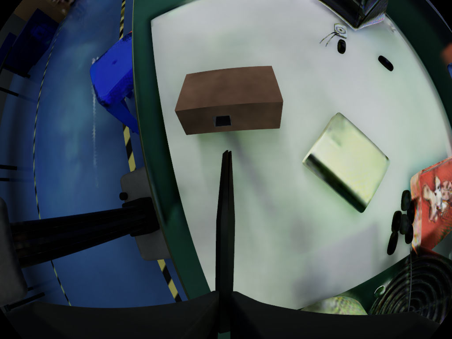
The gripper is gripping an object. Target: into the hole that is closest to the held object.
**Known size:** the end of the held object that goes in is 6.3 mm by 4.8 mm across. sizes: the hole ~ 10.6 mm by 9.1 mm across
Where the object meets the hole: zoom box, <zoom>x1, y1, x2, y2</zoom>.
<zoom>170, 100, 290, 220</zoom>
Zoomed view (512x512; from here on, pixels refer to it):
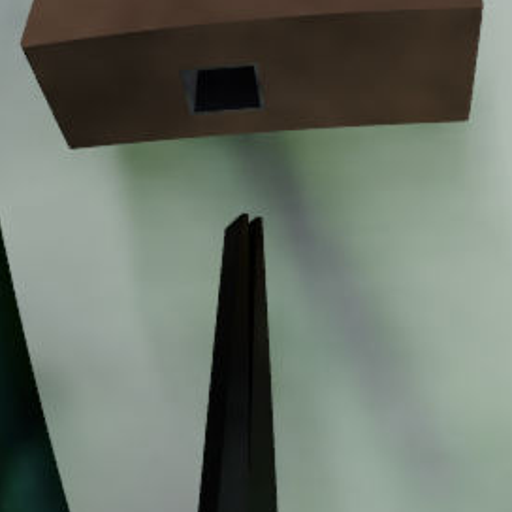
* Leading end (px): (243,223)
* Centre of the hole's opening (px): (222,89)
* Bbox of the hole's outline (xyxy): [183, 65, 261, 112]
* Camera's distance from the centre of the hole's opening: 12.0 cm
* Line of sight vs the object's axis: 61°
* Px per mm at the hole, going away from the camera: 4.6
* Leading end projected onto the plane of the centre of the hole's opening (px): (246,72)
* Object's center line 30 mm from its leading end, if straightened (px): (238,449)

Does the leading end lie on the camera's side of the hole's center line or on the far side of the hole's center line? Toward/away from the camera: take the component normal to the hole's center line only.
Camera's side

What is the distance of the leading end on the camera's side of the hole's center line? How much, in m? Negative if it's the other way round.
0.0038

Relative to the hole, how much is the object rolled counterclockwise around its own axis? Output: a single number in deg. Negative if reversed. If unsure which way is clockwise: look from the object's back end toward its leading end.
-37

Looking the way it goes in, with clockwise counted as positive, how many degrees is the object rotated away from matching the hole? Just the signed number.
+37

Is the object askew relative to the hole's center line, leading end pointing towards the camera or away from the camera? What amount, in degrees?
Towards, 5°

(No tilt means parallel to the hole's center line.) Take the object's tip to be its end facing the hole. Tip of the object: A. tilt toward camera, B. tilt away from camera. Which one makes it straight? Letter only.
B

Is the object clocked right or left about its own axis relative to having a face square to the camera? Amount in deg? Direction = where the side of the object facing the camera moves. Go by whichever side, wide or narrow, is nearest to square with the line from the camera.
Right, 29°
